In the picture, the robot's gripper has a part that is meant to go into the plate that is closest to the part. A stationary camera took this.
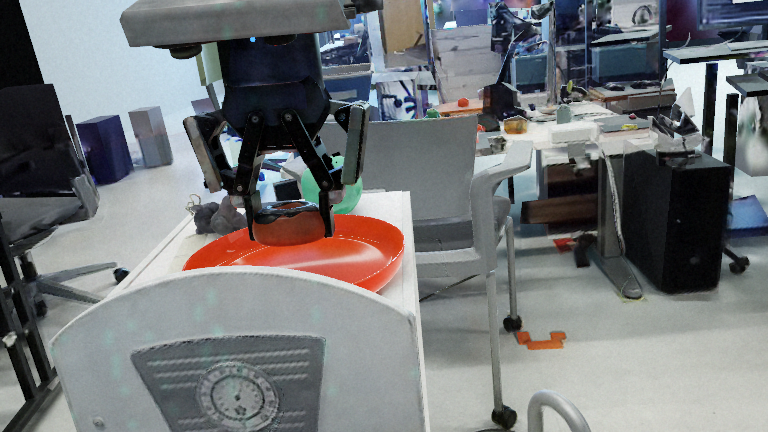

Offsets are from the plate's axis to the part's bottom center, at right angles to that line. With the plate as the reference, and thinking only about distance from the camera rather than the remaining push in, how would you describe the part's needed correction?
Further from the camera
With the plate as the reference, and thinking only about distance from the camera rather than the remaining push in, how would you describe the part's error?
Closer to the camera than the target
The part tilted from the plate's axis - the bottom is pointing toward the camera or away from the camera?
toward
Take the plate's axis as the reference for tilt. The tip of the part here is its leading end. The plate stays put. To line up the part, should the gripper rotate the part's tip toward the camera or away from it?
Rotate the tip 8° away from the camera.
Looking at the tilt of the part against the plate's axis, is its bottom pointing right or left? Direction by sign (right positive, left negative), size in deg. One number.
-3
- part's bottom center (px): x=292, y=239
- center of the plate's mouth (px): x=295, y=252
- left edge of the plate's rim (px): x=184, y=270
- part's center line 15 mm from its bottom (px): x=290, y=221
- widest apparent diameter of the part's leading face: 69 px
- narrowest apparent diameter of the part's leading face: 15 px
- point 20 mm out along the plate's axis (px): x=292, y=229
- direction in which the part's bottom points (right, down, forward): [0.07, 0.98, 0.19]
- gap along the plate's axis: 14.9 mm
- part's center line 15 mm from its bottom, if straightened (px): x=289, y=221
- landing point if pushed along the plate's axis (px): x=295, y=256
